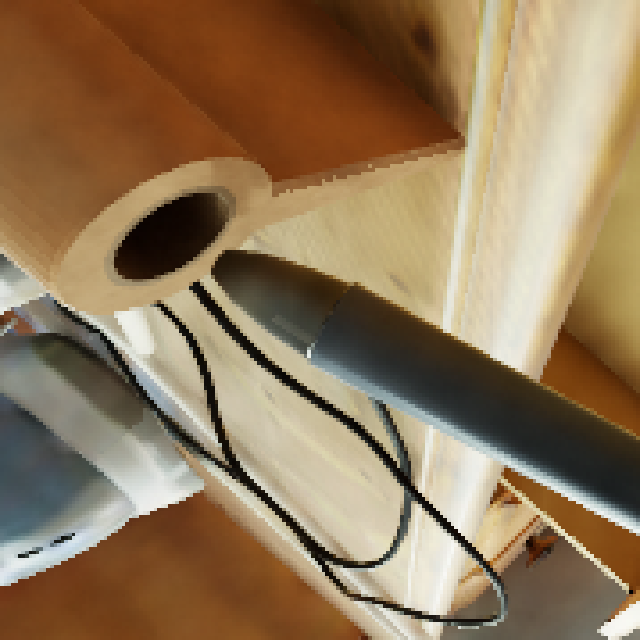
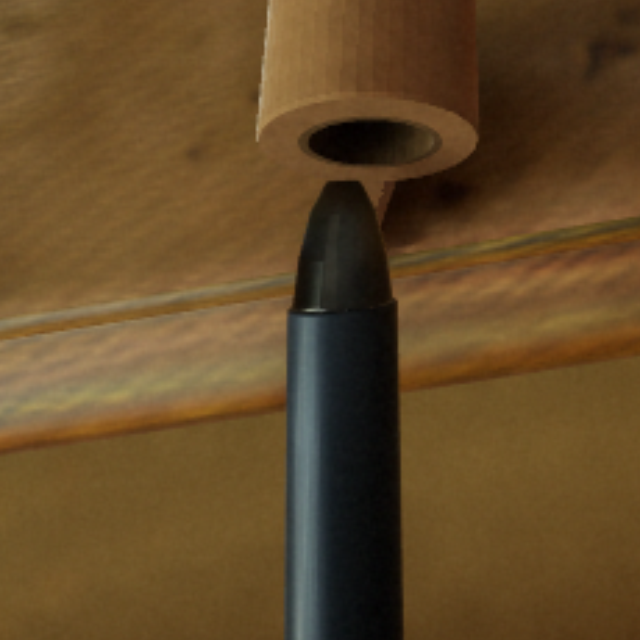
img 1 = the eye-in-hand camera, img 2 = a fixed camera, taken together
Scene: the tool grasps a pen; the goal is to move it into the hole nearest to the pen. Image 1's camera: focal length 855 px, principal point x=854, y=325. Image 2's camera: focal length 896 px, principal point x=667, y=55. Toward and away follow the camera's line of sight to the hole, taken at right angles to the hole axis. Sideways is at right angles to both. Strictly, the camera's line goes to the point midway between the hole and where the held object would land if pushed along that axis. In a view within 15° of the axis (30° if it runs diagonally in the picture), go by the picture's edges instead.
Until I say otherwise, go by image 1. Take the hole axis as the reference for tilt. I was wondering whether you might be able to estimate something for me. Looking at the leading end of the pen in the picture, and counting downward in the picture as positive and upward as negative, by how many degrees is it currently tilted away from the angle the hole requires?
+13.6°
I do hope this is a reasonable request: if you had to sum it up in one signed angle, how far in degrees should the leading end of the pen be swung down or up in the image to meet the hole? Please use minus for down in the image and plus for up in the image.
+13.6°
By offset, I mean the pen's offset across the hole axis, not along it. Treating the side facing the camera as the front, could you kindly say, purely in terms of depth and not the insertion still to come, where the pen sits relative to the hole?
Behind it
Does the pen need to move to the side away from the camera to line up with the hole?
No
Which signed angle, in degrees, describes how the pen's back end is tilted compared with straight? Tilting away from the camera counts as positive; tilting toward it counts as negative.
+7.1°
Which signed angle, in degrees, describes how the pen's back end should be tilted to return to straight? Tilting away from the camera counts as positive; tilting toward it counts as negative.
-7.1°
